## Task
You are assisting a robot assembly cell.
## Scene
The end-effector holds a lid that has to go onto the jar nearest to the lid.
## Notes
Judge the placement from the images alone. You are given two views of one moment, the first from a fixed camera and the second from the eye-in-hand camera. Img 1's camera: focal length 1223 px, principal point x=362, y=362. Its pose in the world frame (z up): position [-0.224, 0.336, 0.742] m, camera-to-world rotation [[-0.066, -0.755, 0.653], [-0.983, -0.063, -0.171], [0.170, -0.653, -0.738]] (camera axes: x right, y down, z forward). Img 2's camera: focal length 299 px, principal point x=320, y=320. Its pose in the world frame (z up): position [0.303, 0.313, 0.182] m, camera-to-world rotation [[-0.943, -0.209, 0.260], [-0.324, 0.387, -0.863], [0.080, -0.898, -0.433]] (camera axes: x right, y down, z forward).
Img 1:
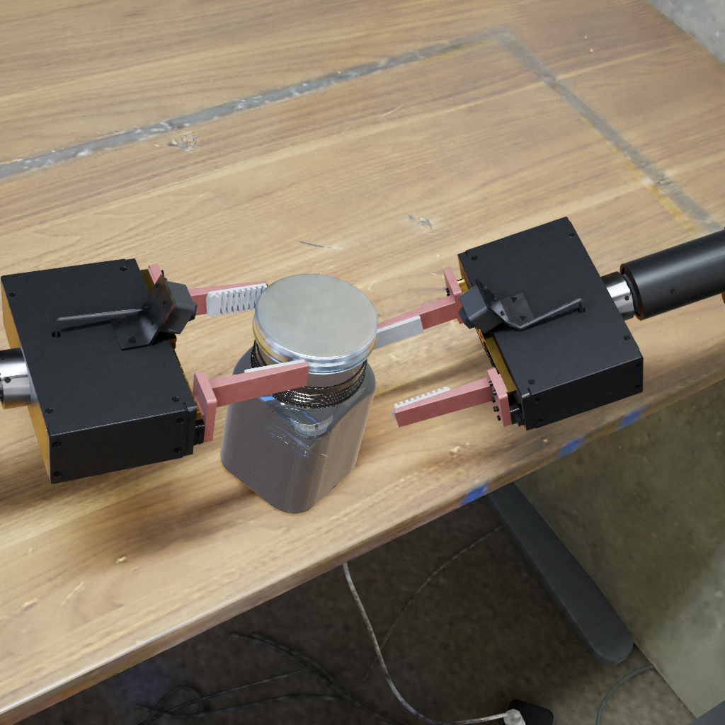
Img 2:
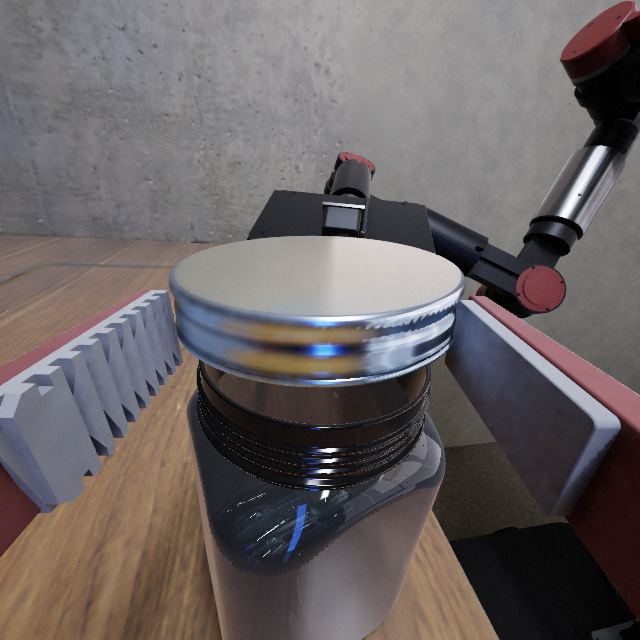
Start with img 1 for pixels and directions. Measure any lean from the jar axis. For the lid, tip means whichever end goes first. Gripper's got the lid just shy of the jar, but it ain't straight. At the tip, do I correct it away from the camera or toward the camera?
Away
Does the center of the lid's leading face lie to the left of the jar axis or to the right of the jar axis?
left
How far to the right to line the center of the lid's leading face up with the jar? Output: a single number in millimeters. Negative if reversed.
1
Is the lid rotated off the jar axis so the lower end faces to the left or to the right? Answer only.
right
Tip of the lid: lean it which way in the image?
Left
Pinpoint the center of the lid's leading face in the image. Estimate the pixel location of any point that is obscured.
x=313, y=331
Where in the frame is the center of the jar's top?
x=312, y=345
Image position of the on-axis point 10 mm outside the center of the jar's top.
x=314, y=335
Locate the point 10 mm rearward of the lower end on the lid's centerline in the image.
x=315, y=320
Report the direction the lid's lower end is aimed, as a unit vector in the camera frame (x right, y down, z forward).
[-0.14, 0.70, 0.70]
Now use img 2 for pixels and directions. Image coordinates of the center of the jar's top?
x=316, y=344
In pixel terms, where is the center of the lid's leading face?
x=317, y=308
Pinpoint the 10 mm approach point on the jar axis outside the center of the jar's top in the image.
x=319, y=318
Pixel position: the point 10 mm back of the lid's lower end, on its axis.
x=318, y=278
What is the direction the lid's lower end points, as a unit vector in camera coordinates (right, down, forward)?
[-0.01, 0.90, 0.43]
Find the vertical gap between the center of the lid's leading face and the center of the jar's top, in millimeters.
14
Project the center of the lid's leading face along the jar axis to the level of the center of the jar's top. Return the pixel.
x=314, y=345
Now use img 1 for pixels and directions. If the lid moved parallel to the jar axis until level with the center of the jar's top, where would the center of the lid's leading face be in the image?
x=310, y=345
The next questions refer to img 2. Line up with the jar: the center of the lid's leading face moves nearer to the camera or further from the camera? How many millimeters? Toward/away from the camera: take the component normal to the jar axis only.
1 mm further
